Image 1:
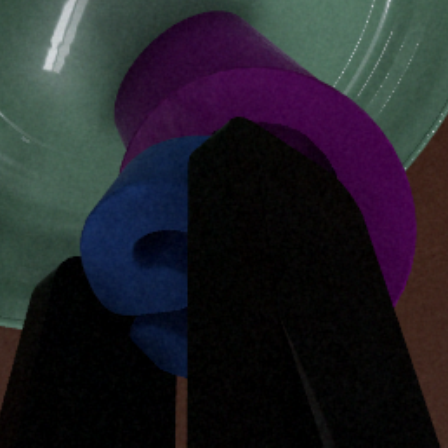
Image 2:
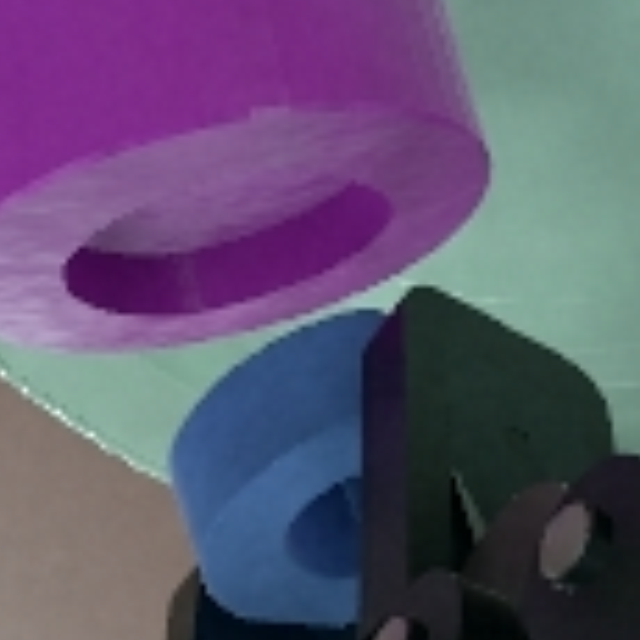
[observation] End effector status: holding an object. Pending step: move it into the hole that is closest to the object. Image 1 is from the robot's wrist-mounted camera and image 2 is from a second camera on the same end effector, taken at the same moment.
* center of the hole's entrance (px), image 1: (255,214)
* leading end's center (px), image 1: (215,230)
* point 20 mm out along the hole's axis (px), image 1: (247,249)
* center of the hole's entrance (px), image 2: (224,248)
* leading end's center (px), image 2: (322,430)
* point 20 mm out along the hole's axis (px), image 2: (273,443)
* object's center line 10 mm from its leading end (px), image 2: (355,511)
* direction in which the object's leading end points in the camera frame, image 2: [-0.32, -0.78, 0.54]
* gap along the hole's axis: 19.5 mm
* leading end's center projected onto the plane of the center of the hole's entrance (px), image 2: (274,242)
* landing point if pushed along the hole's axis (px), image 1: (229,200)
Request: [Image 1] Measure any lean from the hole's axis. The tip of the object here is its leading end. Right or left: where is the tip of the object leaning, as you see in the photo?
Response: right
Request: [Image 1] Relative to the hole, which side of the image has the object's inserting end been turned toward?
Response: Right
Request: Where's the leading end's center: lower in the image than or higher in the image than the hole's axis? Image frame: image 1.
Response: higher
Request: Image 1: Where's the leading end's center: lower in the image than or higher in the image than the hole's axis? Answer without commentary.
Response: higher
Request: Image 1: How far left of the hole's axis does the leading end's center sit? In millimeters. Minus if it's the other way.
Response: +4.7
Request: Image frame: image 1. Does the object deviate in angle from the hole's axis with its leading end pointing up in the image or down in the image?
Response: up
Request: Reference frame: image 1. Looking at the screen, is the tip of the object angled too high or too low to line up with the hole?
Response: Too high
